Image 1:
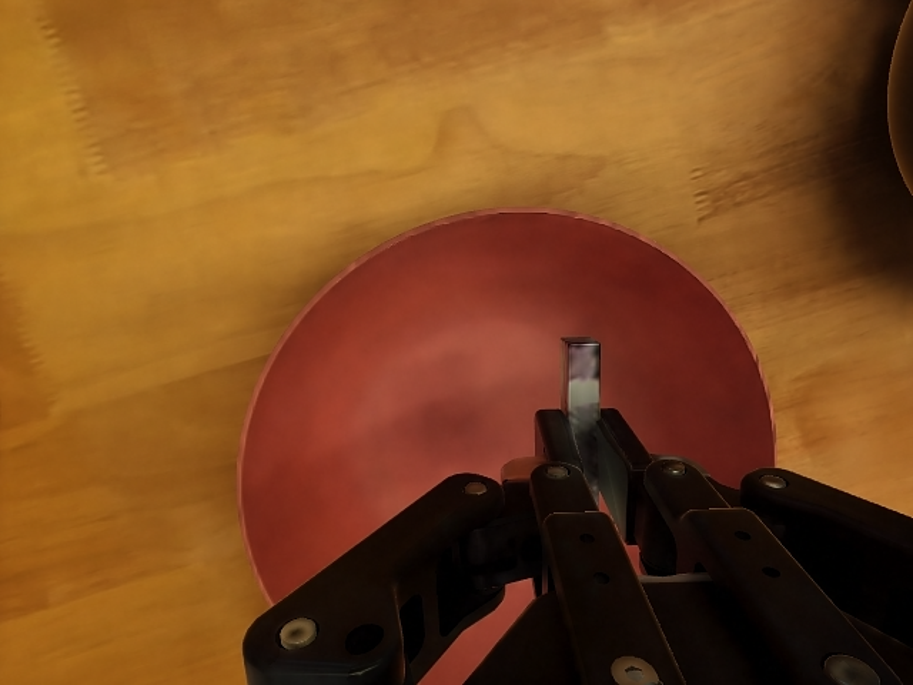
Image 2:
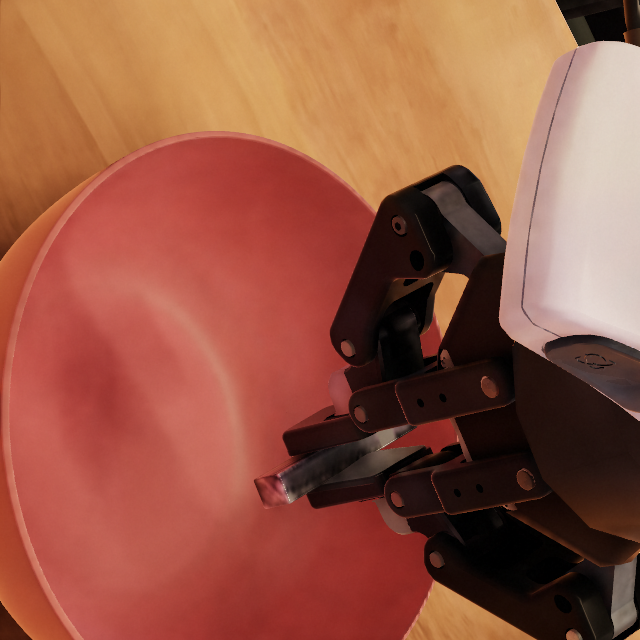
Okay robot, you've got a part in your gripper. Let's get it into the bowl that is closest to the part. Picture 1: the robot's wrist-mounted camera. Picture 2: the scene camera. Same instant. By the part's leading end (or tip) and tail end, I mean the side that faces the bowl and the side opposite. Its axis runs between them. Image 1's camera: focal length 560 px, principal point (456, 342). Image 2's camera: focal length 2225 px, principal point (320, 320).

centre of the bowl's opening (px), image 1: (519, 489)
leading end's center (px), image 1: (575, 429)
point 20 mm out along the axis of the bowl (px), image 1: (534, 519)
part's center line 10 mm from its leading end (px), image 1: (583, 440)
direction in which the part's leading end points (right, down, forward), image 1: [-0.02, -0.15, 0.99]
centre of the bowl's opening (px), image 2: (252, 428)
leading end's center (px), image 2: (323, 456)
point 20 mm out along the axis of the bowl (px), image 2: (300, 422)
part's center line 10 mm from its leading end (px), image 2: (347, 451)
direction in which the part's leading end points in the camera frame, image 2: [-0.67, 0.18, 0.72]
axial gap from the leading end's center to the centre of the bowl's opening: 3.2 mm
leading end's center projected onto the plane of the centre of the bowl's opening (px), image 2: (316, 456)
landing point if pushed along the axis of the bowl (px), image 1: (572, 426)

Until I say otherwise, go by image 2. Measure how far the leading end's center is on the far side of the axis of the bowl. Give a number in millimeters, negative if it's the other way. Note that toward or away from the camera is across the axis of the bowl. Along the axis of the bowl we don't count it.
23.3

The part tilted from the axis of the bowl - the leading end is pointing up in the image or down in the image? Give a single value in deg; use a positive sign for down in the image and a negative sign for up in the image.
4

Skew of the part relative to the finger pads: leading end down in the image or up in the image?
up

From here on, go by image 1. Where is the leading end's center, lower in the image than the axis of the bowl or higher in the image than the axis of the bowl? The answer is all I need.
higher

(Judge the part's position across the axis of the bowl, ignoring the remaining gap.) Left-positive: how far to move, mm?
16.0 mm

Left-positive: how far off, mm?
-16.0 mm
